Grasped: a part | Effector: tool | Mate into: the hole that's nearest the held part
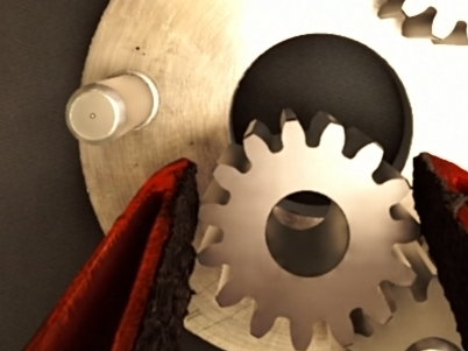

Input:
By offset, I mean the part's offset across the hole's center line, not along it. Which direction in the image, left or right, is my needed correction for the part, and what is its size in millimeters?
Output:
Right, 6 mm
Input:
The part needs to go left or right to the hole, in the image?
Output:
Right
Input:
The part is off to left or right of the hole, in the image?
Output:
Left
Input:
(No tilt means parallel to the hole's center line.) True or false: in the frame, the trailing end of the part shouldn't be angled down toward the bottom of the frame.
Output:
False
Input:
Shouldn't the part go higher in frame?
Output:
Yes
